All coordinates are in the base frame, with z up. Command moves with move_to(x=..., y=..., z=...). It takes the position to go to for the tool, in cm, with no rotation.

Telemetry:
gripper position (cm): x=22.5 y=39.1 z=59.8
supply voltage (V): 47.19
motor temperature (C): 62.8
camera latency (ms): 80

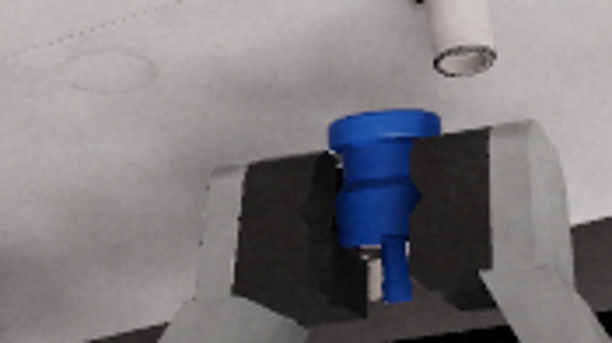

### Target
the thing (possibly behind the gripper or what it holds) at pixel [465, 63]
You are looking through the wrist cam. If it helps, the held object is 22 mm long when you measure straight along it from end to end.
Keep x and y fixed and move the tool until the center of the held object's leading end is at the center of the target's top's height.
move_to(x=22.5, y=39.1, z=59.1)
